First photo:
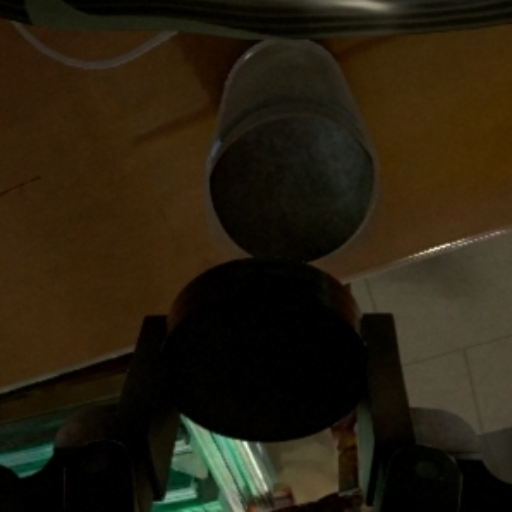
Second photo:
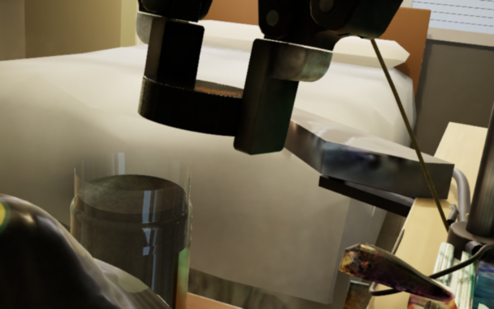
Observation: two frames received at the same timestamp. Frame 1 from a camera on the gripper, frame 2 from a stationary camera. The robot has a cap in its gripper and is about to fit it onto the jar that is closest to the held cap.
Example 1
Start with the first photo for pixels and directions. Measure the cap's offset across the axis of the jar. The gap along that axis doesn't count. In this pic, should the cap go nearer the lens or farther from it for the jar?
Nearer
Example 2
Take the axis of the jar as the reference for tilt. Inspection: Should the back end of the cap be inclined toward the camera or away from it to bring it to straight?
The back end should be inclined 7° toward the camera.
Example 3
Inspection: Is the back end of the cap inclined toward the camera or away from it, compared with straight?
The back end is inclined 7° away from the camera.
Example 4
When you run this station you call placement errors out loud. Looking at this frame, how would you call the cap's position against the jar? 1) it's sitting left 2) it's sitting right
1
